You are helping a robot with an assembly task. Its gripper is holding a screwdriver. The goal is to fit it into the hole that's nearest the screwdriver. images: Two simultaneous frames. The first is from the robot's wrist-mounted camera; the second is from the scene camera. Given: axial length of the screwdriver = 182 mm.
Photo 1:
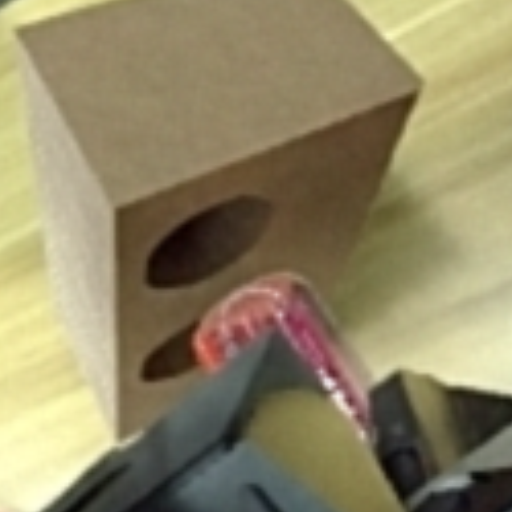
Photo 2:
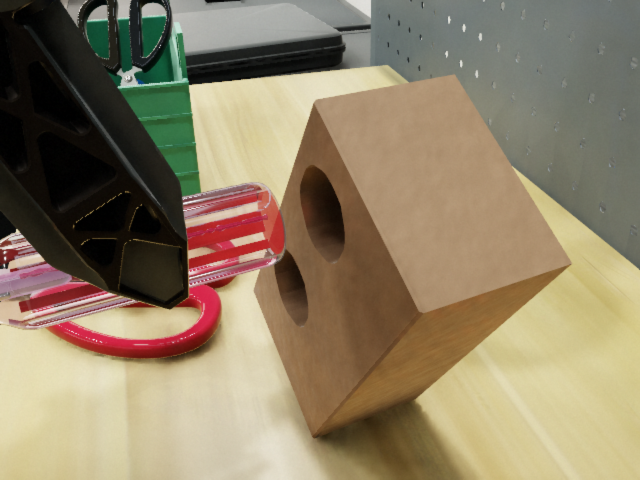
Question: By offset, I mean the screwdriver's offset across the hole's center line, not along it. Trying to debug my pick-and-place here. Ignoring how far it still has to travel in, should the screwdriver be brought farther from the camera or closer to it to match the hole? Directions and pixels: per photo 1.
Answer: Farther

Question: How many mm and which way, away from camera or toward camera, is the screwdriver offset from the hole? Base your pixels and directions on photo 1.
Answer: 1.7 mm toward the camera.
